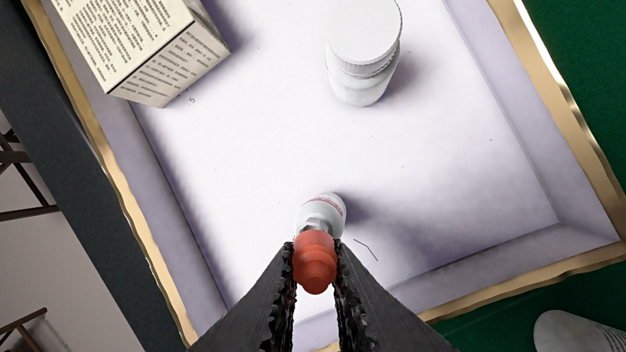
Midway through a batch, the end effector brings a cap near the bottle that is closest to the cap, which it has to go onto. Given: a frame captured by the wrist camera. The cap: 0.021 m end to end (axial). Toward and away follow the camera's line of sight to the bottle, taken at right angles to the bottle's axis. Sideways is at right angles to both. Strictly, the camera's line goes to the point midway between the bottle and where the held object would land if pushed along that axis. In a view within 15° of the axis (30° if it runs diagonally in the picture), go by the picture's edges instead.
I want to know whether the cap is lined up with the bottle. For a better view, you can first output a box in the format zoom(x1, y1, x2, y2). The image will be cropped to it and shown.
zoom(260, 190, 360, 290)
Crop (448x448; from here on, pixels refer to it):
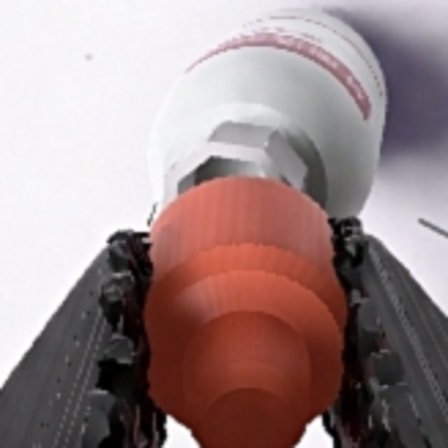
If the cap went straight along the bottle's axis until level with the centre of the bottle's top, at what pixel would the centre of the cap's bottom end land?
(256, 238)
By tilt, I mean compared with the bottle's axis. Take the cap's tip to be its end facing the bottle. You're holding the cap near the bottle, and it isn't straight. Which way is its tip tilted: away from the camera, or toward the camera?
toward
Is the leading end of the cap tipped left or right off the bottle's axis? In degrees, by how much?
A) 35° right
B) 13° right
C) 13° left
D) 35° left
C
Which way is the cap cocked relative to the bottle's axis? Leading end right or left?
left
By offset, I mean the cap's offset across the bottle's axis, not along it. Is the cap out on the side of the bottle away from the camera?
Yes
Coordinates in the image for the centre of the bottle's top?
(228, 212)
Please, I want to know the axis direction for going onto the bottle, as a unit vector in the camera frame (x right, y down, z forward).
[0.16, -0.06, 0.99]
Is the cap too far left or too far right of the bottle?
right
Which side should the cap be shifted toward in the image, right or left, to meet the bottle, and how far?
Left, 4 mm
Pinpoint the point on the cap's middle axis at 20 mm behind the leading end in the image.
(248, 418)
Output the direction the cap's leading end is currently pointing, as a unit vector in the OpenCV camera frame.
[-0.02, -0.22, 0.98]
